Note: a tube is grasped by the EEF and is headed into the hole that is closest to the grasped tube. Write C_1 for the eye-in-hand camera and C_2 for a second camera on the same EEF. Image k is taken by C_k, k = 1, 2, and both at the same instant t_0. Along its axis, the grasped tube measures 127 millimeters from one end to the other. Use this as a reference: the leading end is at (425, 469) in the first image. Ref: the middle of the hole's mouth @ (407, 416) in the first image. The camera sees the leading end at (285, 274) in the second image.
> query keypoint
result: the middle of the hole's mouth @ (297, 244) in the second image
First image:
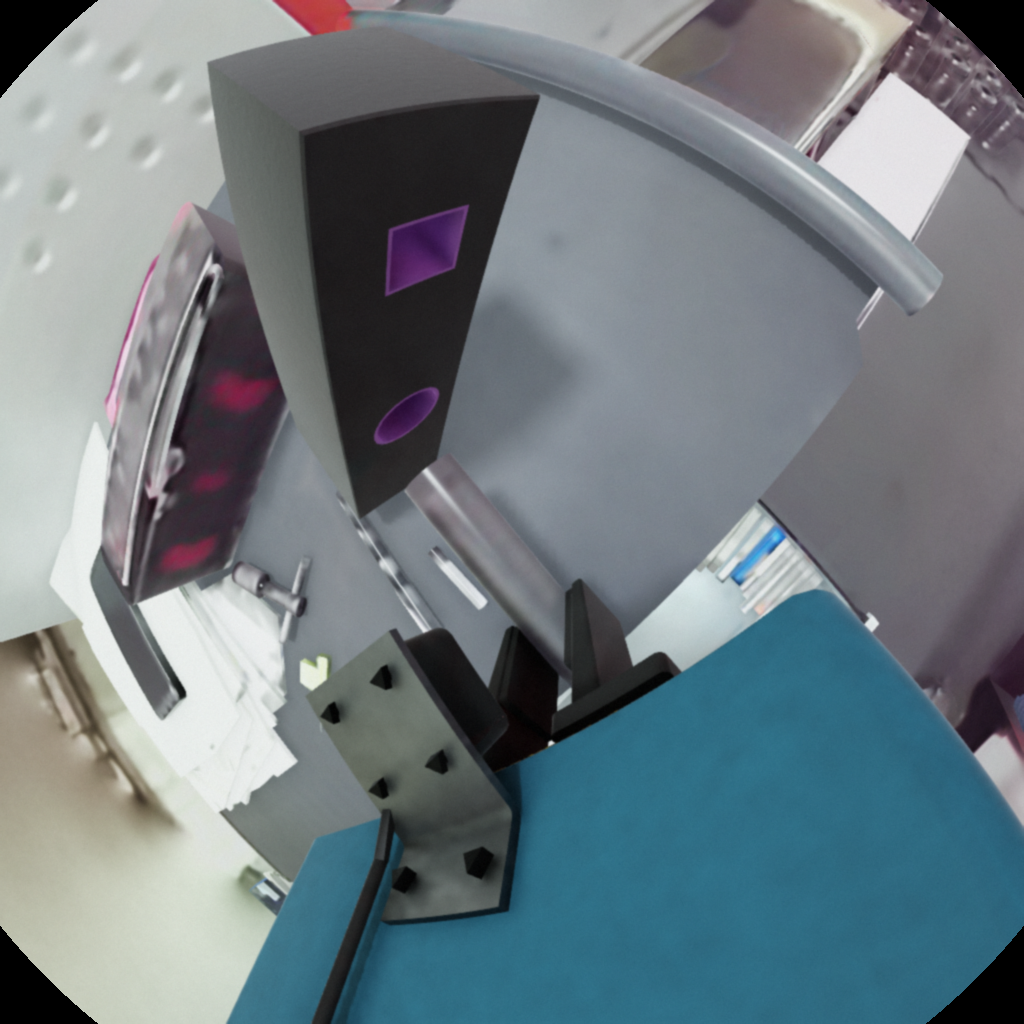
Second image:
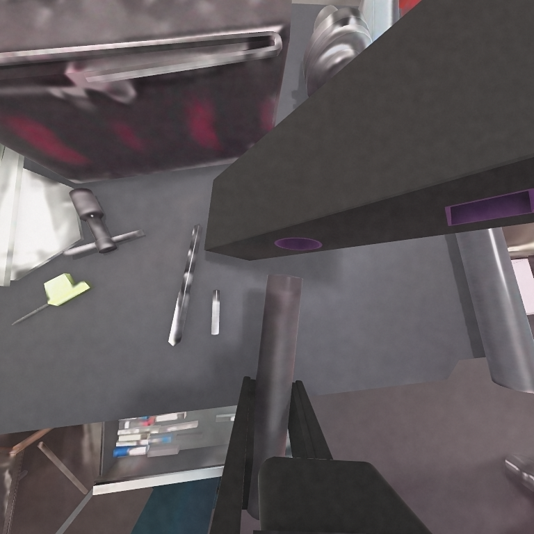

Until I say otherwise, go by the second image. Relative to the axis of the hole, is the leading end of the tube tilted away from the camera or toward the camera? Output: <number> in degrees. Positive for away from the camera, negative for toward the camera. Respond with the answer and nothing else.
-6

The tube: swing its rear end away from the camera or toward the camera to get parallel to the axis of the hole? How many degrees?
toward, 6 degrees

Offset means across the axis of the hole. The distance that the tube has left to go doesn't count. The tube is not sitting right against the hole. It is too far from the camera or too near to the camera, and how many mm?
Too near to the camera, by 1.5 mm.

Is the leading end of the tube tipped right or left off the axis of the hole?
right

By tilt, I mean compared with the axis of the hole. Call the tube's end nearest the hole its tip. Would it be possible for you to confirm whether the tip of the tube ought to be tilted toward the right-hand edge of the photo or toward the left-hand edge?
It ought to be tilted toward the left-hand edge.
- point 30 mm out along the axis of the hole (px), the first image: (458, 482)
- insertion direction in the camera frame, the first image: [-0.63, -0.77, 0.09]
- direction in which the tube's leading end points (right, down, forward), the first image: [-0.63, -0.77, -0.02]
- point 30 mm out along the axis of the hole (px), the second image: (295, 294)
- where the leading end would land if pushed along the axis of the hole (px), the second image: (287, 243)
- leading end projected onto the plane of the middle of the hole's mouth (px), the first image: (394, 429)

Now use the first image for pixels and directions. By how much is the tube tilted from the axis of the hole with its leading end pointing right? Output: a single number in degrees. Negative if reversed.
-1
